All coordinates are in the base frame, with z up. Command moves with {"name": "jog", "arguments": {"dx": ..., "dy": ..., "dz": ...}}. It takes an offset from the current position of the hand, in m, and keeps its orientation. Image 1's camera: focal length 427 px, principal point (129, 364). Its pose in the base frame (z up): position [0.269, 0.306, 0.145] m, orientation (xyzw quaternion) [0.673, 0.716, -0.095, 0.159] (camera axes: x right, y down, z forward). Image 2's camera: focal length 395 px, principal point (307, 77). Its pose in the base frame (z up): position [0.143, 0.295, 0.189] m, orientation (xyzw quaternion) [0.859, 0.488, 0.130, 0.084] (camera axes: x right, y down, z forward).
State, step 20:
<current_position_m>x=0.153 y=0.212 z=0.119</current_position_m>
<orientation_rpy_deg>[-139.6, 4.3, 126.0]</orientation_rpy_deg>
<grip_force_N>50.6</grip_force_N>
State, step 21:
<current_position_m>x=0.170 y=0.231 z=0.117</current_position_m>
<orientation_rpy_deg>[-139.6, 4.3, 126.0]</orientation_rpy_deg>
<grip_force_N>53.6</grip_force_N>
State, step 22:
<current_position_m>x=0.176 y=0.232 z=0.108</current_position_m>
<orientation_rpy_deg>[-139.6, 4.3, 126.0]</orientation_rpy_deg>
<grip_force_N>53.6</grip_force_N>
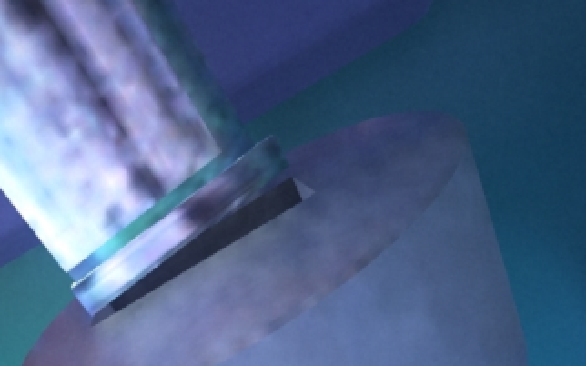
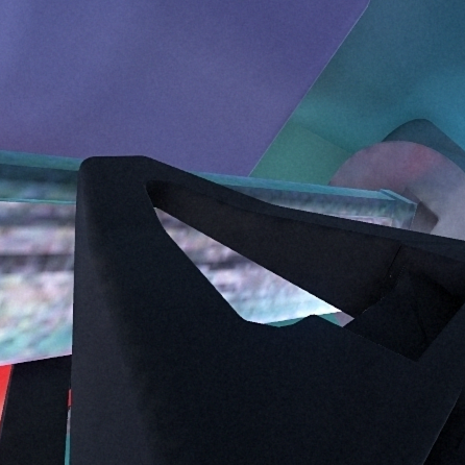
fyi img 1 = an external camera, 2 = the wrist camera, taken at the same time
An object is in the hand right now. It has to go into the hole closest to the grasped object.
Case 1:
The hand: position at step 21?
x=0.170 y=0.231 z=0.117
